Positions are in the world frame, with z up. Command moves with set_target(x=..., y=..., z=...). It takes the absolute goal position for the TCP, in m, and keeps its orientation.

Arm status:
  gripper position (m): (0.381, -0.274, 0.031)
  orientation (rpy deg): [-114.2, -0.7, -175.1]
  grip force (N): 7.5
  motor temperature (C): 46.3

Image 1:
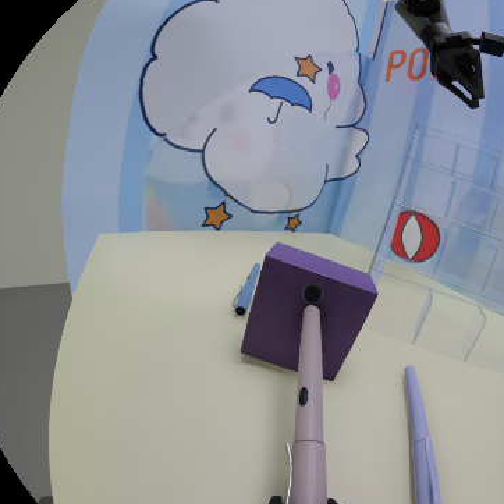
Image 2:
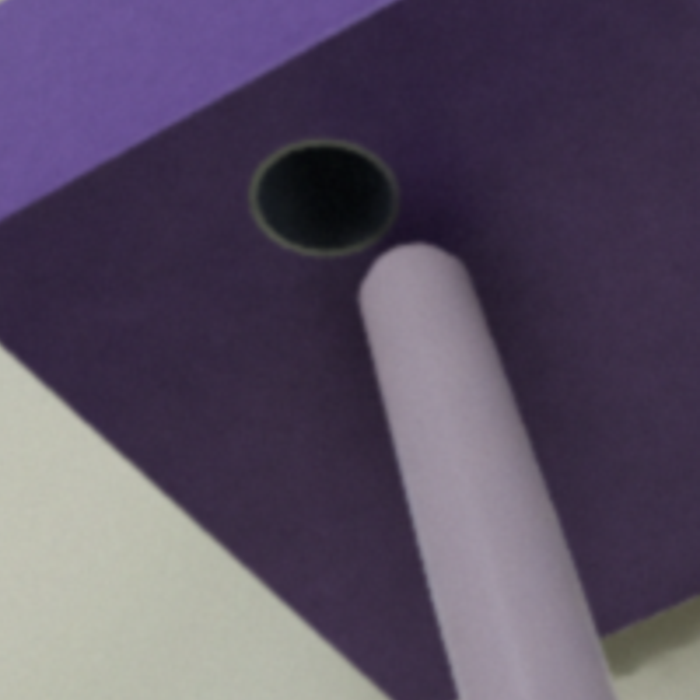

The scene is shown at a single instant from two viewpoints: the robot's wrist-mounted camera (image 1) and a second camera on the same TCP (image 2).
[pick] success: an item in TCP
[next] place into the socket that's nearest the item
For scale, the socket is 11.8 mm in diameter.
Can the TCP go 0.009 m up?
set_target(x=0.381, y=-0.274, z=0.040)
